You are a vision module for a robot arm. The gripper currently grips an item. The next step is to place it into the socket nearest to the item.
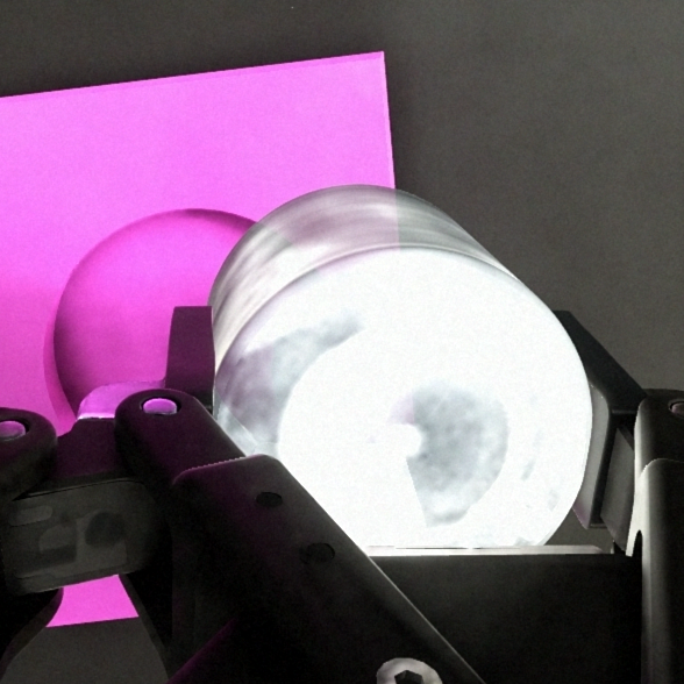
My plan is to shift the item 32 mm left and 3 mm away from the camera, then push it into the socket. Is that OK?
Not yet. Swing the item's tail end 3.7° toward the camera, pivoting on its leading end. Then make that move, and push it straight in.
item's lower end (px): (343, 339)
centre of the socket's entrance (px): (187, 368)
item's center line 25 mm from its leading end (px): (363, 387)
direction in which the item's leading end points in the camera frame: [-0.03, -0.26, 0.96]
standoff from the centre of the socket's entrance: 3 mm
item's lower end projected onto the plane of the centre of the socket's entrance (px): (341, 335)
